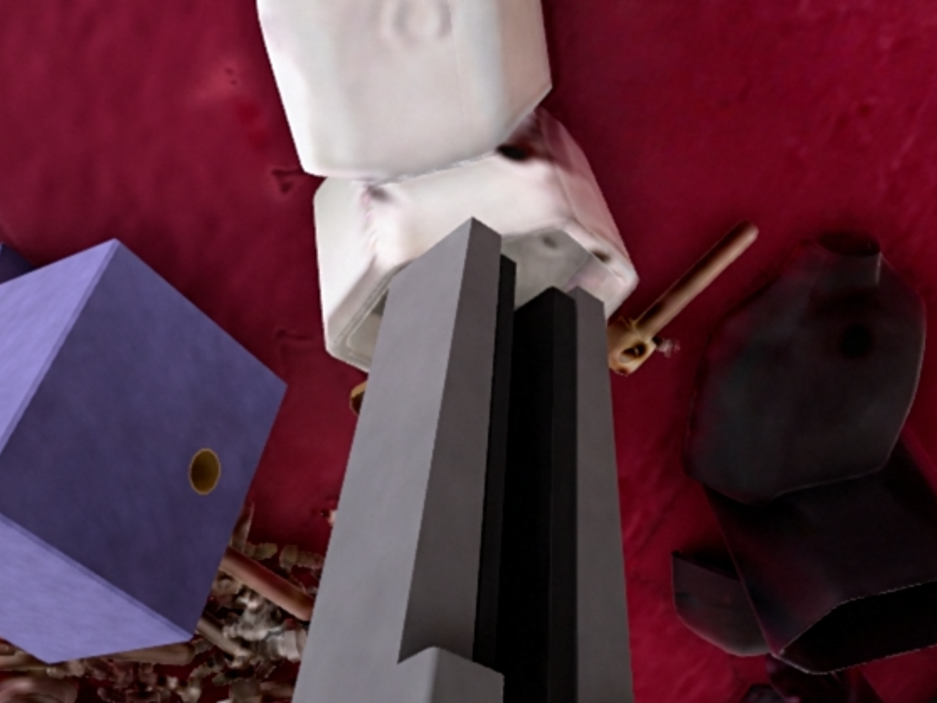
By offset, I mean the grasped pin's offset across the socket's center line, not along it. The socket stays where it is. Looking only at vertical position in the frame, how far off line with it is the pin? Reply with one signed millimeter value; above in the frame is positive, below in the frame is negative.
+2.9 mm
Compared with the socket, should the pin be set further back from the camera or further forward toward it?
Further forward
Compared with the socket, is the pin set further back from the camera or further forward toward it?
Further back
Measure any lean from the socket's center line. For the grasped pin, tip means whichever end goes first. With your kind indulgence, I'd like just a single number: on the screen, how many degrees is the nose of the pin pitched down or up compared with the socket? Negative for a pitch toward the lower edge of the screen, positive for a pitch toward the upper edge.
-11°
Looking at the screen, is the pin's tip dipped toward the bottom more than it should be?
Yes
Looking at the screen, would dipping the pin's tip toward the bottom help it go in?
No
